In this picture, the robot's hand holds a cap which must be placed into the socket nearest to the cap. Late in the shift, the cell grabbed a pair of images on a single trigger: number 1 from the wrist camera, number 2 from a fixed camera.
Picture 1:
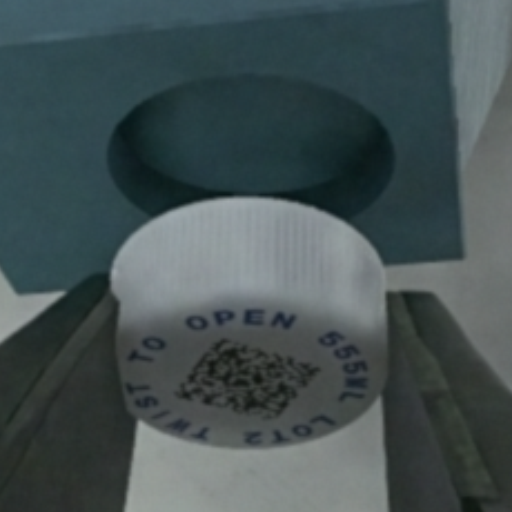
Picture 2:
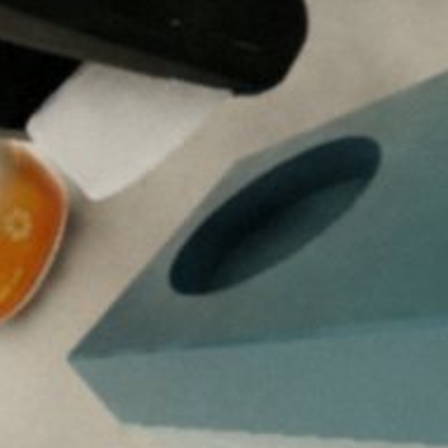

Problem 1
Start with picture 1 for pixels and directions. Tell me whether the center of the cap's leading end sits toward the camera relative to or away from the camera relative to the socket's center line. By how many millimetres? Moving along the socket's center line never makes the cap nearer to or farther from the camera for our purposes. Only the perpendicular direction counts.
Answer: Toward, 4 mm
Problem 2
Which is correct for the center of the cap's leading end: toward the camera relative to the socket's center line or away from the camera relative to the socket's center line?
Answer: Toward
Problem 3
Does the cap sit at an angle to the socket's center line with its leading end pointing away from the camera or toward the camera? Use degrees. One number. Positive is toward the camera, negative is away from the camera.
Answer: -8
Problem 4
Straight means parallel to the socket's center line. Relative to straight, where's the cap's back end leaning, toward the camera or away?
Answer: It's leaning toward the camera.
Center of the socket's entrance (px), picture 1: (251, 165)
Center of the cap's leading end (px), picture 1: (248, 286)
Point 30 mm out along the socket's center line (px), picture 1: (248, 392)
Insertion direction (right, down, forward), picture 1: [0.00, -0.84, 0.54]
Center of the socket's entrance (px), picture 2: (267, 210)
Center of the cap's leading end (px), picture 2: (172, 117)
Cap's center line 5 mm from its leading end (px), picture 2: (146, 89)
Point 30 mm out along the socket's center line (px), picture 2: (140, 34)
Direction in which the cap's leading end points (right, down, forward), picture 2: [0.67, 0.69, 0.26]
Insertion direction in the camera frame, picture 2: [0.59, 0.78, 0.20]
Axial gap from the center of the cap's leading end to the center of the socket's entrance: 19 mm
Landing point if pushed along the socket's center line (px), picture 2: (253, 227)
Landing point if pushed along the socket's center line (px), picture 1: (250, 146)
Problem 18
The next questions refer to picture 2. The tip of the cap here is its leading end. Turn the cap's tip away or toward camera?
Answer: toward
